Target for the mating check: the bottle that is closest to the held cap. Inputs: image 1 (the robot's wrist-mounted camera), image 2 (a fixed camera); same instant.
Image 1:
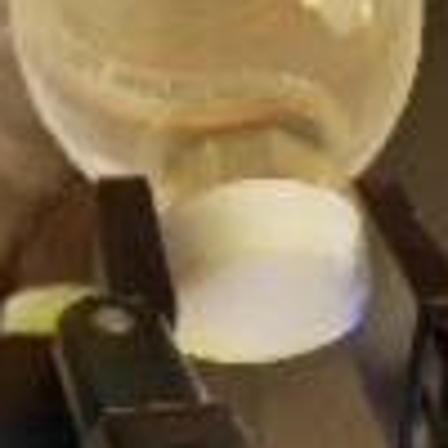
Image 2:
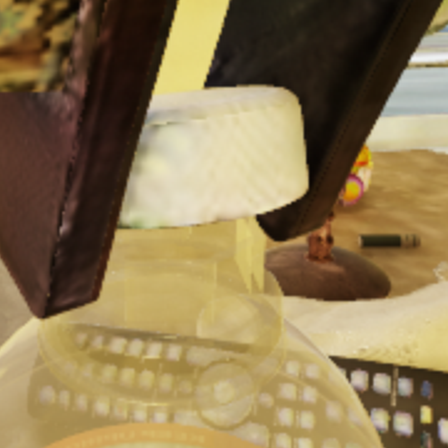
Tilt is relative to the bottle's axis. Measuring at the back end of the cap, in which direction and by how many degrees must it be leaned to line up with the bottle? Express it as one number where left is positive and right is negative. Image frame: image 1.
-2°
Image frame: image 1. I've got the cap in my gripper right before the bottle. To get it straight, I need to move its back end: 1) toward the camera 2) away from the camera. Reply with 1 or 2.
1
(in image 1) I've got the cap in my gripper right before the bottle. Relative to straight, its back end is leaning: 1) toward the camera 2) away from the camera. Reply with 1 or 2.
2
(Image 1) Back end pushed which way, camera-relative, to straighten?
Toward the camera.
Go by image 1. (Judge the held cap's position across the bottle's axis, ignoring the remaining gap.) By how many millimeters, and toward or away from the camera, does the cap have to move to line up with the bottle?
2 mm away from the camera.
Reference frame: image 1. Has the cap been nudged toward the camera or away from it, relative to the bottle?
Toward it
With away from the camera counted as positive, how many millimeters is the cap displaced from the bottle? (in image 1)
-2 mm
